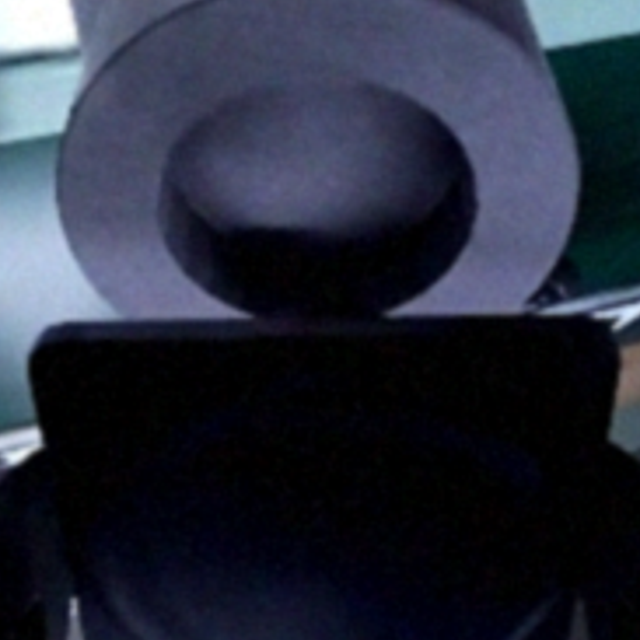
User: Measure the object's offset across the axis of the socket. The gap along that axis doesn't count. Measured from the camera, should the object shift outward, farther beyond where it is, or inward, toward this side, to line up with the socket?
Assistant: Inward
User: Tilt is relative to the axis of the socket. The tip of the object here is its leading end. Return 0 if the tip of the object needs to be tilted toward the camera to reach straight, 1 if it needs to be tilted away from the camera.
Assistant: 0
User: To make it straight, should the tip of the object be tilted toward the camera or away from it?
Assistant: The tip should be tilted 4° toward the camera.
